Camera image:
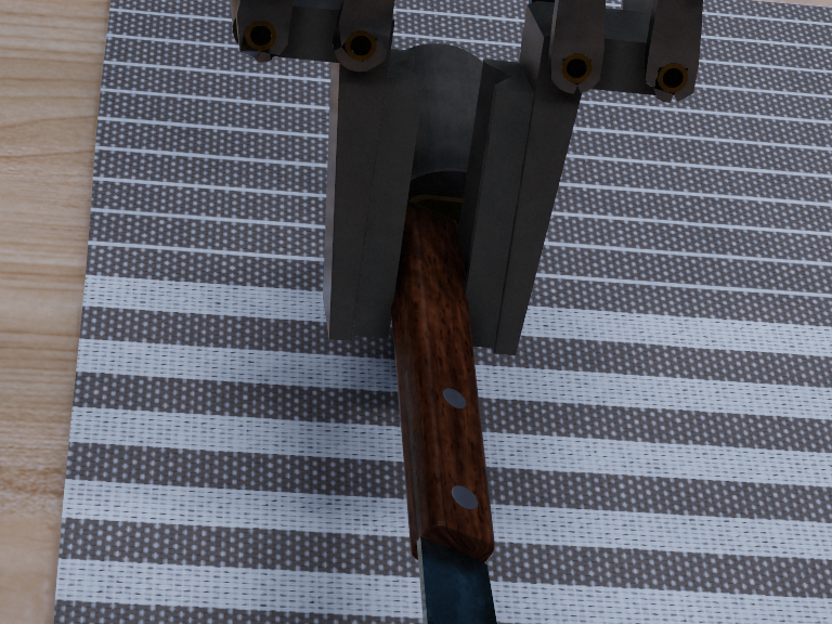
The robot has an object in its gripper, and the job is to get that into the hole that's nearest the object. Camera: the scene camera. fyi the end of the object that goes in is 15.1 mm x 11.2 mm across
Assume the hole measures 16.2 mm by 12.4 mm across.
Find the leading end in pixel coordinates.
(421, 220)

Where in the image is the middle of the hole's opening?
(446, 224)

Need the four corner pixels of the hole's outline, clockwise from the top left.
(413, 197), (488, 205), (477, 250), (404, 243)

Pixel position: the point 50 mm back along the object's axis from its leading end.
(436, 374)

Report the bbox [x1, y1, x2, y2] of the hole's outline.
[404, 197, 488, 250]

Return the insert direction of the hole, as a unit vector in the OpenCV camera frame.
[-0.05, -0.64, 0.77]

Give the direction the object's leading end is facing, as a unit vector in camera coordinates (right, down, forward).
[-0.06, -0.64, 0.77]

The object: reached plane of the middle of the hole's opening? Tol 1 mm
Yes

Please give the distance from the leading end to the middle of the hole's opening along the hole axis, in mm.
0.0 mm

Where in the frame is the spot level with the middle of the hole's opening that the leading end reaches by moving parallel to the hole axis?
(421, 220)

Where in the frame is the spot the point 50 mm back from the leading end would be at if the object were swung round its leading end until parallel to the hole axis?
(435, 374)

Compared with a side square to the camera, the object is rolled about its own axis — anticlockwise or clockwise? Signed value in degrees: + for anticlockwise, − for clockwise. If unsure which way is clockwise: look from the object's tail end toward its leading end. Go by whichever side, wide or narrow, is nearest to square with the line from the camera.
-35

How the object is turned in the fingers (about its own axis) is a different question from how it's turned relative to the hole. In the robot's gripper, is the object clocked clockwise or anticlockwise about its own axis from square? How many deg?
Clockwise, 22°

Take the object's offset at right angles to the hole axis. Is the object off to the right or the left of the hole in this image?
The left

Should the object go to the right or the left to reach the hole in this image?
The right

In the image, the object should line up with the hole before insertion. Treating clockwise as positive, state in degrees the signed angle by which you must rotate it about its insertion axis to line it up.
-21°

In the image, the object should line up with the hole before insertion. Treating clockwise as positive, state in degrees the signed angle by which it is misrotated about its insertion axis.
+21°

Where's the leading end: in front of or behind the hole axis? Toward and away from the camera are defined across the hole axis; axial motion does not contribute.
In front

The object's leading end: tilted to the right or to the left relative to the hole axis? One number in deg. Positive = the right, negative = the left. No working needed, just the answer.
0
